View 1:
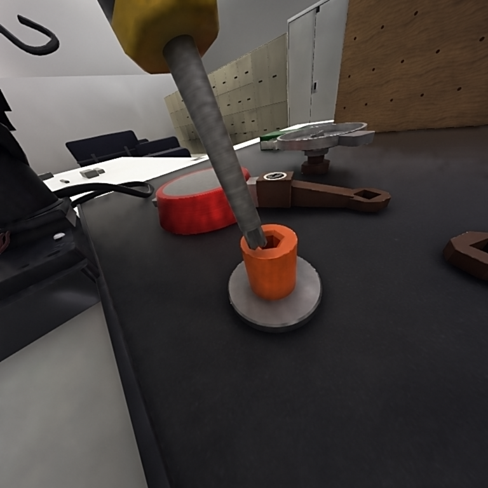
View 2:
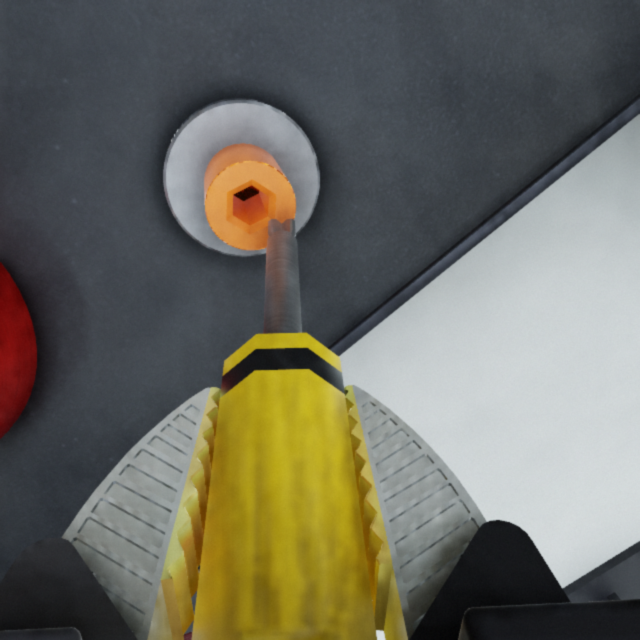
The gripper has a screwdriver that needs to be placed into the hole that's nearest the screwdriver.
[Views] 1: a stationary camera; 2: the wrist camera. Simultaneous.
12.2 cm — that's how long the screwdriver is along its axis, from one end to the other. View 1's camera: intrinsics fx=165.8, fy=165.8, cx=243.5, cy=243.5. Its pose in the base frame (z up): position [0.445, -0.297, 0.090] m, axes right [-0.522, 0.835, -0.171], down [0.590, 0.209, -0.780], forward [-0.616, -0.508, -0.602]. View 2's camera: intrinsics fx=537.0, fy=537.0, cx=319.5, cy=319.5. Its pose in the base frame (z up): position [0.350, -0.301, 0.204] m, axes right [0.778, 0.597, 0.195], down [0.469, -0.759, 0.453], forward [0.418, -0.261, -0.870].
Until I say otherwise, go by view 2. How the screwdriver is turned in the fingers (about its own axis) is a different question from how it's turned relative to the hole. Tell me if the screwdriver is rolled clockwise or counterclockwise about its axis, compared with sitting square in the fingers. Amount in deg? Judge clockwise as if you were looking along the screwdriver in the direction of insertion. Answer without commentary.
1° counterclockwise

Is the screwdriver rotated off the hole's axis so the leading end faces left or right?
Right

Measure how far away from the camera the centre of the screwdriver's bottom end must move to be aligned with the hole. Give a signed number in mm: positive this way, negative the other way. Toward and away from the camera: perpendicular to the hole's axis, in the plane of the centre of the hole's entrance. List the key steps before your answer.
View 2: leading end at (281, 227), hole at (251, 207)
View 1: leading end at (258, 245), hole at (267, 239)
Let g be the gap along the axis, d the offset away from view 2's camera, and s the offset to the right in view 2
s ≈ 6.6 mm
In view 2 it looks 8.3 mm out along the axis: 0.28 g + 0.96 d - 0.07 s = 8.3
In view 1 it looks -2.3 mm out along the axis: 0.8 g - 0.26 d - 0.54 s = -2.3
Solving: g = 4.2 mm, d = 7.9 mm
Final answer: -7.9

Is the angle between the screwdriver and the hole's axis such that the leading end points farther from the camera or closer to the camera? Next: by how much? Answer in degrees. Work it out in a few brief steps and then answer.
Leading end at (281, 227)
50 mm back along its center line: (282, 330)
If it were straight, that would be at (311, 293)
The difference has a component of 26.9 px farther from the camera
At about 3.82 px/mm, that's 26.9 / 3.82 = 7.0 mm
Its tail end leans asin(7.0 / 50) = 8° that way, so its leading end points closer to the camera
Final answer: 8° closer
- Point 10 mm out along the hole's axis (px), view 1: (265, 221)
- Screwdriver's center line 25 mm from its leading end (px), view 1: (236, 191)
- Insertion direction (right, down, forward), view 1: [0.17, 0.78, 0.60]
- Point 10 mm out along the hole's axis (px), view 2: (254, 216)
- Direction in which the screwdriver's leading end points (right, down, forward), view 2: [-0.06, -0.62, 0.78]
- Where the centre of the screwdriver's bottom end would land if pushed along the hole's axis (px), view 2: (280, 223)
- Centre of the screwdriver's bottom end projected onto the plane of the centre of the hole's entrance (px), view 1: (259, 252)
